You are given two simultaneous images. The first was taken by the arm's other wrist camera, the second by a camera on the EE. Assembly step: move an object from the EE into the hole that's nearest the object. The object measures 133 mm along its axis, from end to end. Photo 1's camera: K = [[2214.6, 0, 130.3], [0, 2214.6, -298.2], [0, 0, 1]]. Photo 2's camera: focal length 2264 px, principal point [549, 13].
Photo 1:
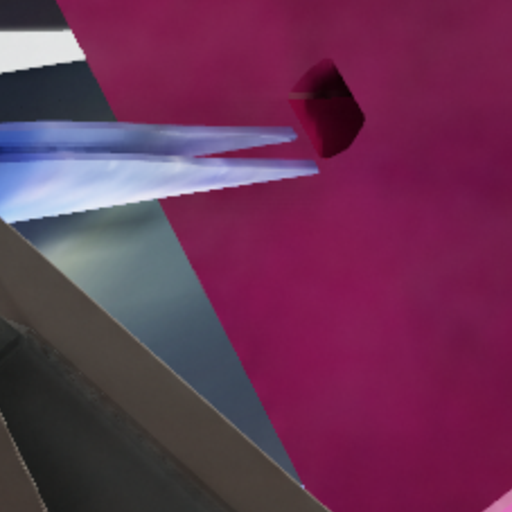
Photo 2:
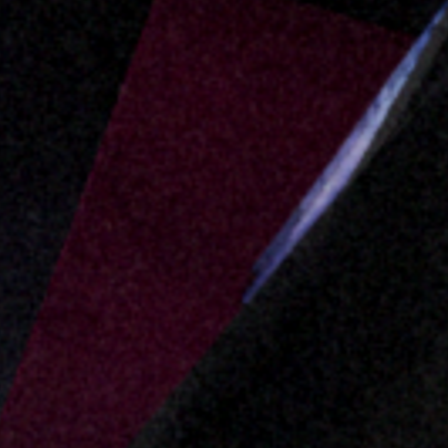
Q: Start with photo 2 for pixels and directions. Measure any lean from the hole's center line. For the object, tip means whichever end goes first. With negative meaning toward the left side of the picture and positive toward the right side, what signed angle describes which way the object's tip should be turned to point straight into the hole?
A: +14.5°
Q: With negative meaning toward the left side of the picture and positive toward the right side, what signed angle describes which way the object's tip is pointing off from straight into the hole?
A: -14.5°
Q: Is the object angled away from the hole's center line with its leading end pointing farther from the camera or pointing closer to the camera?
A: farther
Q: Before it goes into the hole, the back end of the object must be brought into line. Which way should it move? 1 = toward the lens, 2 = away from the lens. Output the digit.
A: 2
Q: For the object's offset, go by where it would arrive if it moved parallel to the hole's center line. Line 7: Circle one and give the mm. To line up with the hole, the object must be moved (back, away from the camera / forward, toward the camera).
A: Back, away from the camera, 2.3 mm
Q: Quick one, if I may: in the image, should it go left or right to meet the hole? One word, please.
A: right
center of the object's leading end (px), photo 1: [302, 150]
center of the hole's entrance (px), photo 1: [326, 110]
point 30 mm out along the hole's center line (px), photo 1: [72, 119]
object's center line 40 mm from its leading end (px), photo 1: [75, 170]
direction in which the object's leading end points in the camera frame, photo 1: [0.45, 0.14, 0.88]
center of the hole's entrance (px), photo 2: [274, 290]
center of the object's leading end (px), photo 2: [250, 284]
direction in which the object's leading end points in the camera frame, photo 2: [-0.49, 0.51, 0.71]
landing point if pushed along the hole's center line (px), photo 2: [245, 299]
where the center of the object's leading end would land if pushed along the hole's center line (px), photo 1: [320, 149]
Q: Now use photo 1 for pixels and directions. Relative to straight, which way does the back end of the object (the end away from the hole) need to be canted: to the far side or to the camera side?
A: Far side
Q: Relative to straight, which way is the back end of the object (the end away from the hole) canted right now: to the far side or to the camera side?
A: Camera side
